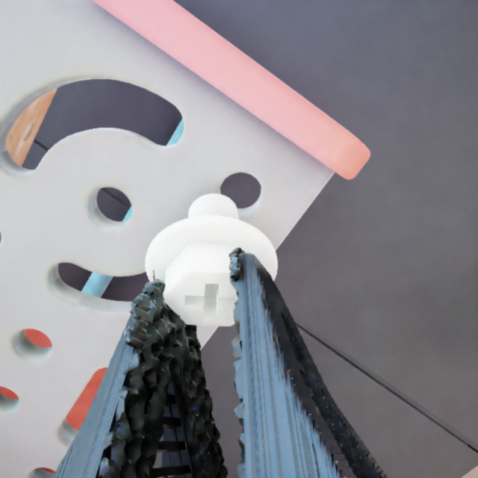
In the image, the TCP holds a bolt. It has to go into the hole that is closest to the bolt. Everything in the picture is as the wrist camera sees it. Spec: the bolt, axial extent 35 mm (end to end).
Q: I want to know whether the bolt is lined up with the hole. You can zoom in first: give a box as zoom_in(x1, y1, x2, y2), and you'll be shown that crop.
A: zoom_in(140, 120, 350, 330)
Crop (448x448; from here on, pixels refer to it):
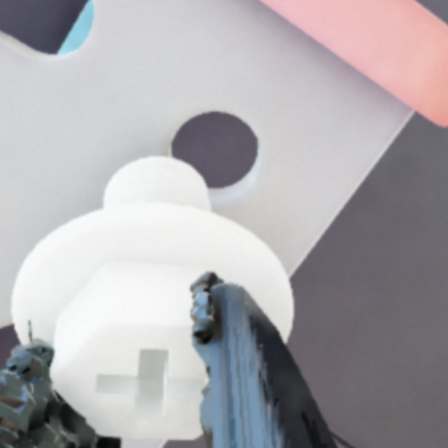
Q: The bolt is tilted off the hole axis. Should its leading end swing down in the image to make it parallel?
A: Yes
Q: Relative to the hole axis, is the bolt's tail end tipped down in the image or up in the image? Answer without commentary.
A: Down
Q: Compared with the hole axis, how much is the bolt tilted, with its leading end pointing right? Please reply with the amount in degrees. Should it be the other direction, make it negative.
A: -2
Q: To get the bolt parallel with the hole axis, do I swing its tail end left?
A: Yes
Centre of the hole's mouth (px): [215, 158]
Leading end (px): [158, 189]
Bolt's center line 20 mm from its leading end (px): [156, 287]
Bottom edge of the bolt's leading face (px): [160, 225]
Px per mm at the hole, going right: 6.0
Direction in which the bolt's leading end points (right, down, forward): [-0.03, -0.68, 0.74]
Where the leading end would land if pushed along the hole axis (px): [166, 159]
